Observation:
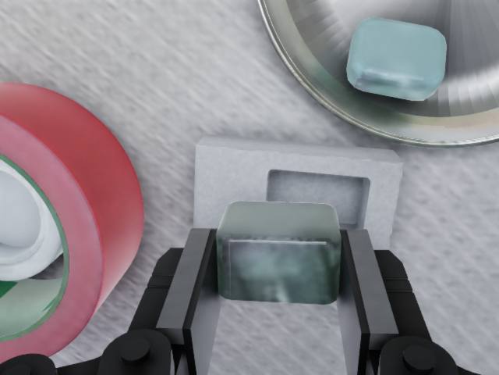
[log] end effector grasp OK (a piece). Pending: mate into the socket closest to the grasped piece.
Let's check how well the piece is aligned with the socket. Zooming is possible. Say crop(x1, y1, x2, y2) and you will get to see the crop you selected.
crop(180, 60, 450, 330)
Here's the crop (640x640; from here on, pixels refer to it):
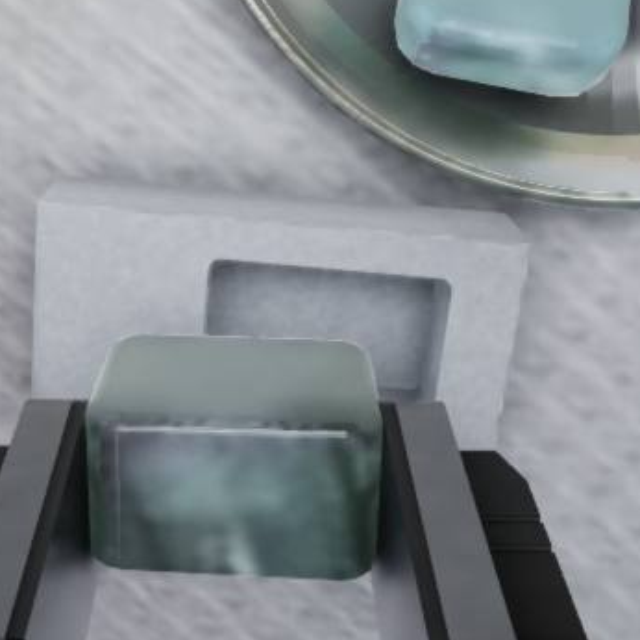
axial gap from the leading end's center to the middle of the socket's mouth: 34 mm
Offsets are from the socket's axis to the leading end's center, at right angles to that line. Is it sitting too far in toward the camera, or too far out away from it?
Too far in toward the camera
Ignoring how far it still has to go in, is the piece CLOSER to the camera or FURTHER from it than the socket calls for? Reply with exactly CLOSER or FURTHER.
CLOSER
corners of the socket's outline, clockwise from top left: x=208, y=257, x=453, y=279, x=430, y=427, x=197, y=404
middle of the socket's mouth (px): x=321, y=344
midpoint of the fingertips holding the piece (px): x=232, y=505
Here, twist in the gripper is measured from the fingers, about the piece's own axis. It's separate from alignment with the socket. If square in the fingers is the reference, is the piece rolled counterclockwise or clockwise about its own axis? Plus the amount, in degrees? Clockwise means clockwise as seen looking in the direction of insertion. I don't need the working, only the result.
1° clockwise
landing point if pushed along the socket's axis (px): x=245, y=315
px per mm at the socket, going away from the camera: 6.1
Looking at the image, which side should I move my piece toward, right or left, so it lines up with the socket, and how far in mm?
Right, 12 mm
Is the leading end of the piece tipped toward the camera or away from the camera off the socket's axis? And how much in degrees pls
1° toward
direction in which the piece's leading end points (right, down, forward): [0.10, -0.32, 0.94]
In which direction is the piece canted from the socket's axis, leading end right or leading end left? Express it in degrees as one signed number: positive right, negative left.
0
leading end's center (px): x=238, y=402
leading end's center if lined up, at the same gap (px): x=332, y=437
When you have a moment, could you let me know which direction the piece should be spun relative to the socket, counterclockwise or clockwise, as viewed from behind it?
Clockwise
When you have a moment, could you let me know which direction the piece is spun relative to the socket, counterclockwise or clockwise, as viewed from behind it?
Counterclockwise
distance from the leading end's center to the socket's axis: 13 mm
